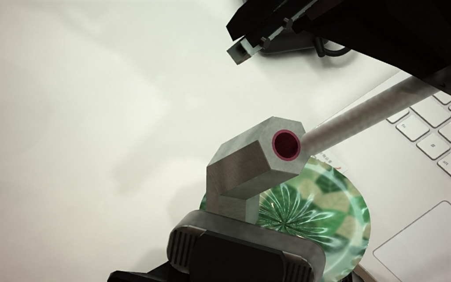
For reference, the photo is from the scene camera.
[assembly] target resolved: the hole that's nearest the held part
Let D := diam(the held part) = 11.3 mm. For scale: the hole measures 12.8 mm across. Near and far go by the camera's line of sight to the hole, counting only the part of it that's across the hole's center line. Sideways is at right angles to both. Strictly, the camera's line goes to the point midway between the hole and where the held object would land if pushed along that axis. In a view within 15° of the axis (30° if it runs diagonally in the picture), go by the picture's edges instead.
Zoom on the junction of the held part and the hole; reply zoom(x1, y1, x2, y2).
zoom(270, 90, 370, 190)
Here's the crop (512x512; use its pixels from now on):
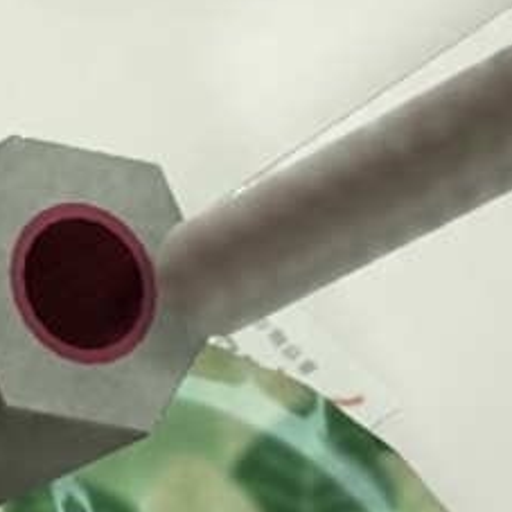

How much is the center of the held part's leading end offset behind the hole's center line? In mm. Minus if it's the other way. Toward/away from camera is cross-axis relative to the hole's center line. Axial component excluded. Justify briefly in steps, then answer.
Leading end at x=208, y=278, hole at x=83, y=283
Gap along the axis ≈ 17.8 mm
Pushed straight in, it lands at x=115, y=324
Its miss has a component of 10.4 px away from the viewer
Scale that way ≈ 8.97 px/mm
Offset = 10.4 / 8.97 = 1.2 mm
Answer: 1.2

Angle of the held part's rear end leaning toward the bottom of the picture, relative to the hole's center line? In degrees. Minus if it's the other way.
-1

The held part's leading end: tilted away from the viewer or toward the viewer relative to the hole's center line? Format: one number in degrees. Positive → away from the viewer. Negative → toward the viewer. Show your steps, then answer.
Leading end at x=208, y=278
50 mm back along its center line: x=494, y=126
If it were straight, that would be at x=489, y=138
The difference has a component of 10.2 px away from the viewer
At about 9.39 px/mm, that's 10.2 / 9.39 = 1.1 mm
Its rear end leans asin(1.1 / 50) = 1° that way, so its leading end points toward the viewer
Answer: -1

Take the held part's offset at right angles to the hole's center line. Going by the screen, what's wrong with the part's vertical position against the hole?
It's low

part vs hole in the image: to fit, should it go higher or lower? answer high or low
high
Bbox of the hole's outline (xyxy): [23, 217, 143, 349]
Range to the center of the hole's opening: 77.0 cm
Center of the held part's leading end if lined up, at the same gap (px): x=175, y=236
